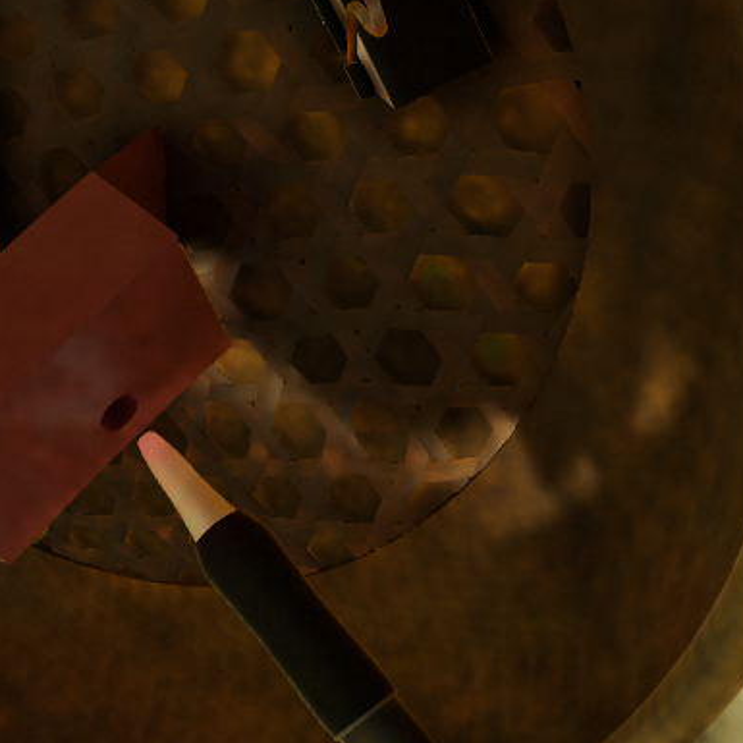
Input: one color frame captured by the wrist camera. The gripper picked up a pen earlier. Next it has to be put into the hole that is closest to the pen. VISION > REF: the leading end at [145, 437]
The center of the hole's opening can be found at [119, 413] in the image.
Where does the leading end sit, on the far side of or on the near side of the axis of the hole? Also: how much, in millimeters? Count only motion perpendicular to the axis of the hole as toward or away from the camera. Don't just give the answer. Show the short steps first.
Leading end at [145, 437], hole at [119, 413]
Gap along the axis ≈ 4.6 mm
Pushed straight in, it lands at [125, 418]
Its miss has a component of 7.9 px to the far side
Scale that way ≈ 3.7 px/mm
Offset = 7.9 / 3.7 = 2.1 mm
Answer: 2.1 mm to the far side

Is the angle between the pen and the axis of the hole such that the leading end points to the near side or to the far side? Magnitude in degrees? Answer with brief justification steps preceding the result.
If it were straight, the pen would be seen about 59° from end-on
It's seen about 70° from end-on
Its tail end leans 70 - 59 = 11° to the far side, so its leading end points to the near side
Answer: 11 degrees to the near side

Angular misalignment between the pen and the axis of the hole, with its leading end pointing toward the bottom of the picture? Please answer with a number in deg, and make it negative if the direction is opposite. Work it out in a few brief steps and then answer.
Leading end at [145, 437]
30 mm back along its center line: [275, 600]
If it were straight, that would be at [288, 575]
The difference has a component of 27.5 px toward the bottom of the picture
At about 7.53 px/mm, that's 27.5 / 7.53 = 3.7 mm
Its tail end leans asin(3.7 / 30) = 7° that way, so its leading end points toward the top of the picture
Answer: -7

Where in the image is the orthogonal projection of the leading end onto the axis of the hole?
[139, 432]

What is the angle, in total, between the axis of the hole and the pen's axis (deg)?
13
